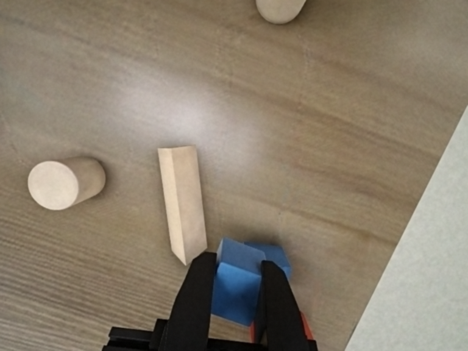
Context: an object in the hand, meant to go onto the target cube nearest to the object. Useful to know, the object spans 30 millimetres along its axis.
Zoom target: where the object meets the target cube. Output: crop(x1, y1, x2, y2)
crop(130, 120, 330, 320)
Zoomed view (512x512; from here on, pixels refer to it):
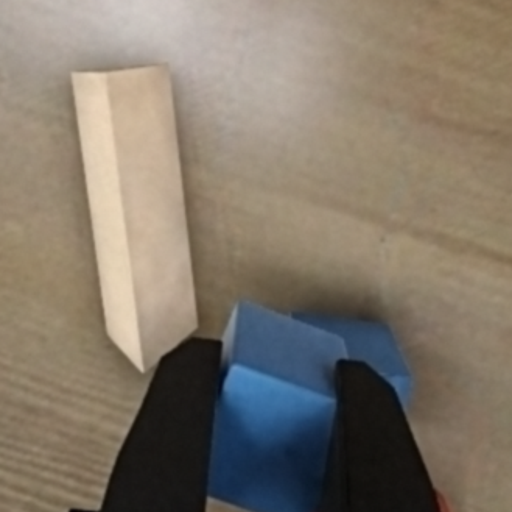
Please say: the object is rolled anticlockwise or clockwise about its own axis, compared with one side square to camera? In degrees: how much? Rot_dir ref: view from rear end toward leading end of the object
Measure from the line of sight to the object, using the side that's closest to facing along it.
23° clockwise
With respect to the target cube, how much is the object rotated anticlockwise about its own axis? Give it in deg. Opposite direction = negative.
-13
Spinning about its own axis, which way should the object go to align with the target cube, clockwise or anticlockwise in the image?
It should go anticlockwise.
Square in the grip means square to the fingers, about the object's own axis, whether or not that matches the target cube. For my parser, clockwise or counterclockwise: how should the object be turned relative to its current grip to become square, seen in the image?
counterclockwise
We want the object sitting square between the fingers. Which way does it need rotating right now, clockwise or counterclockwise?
It needs rotating counterclockwise, by 14°.
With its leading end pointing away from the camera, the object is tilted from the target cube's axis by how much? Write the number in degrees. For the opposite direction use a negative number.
0
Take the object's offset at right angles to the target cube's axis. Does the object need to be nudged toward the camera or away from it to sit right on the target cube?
Away from it
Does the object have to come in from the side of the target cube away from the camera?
No
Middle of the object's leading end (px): [269, 368]
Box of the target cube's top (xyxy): [276, 361, 414, 486]
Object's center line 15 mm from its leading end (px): [270, 405]
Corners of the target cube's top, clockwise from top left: [296, 361], [414, 377], [391, 486], [276, 471]
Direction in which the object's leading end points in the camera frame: [0.00, -0.17, 0.99]
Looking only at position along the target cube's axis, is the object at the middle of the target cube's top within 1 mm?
Yes
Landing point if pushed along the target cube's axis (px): [269, 367]
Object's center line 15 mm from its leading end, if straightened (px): [270, 405]
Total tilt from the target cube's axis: 1°
